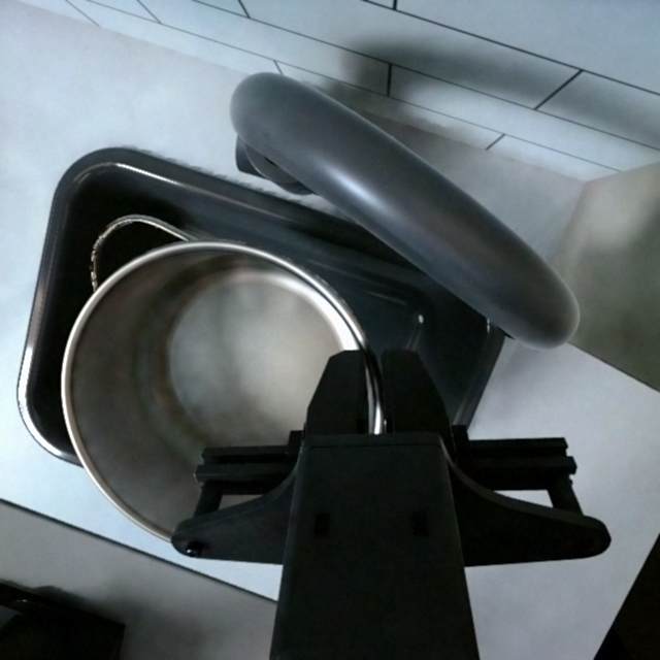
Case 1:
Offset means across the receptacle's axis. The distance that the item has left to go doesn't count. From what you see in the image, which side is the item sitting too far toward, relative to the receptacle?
The right

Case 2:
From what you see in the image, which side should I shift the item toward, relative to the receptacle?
The left

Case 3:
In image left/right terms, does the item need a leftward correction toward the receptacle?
Yes

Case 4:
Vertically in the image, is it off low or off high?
High
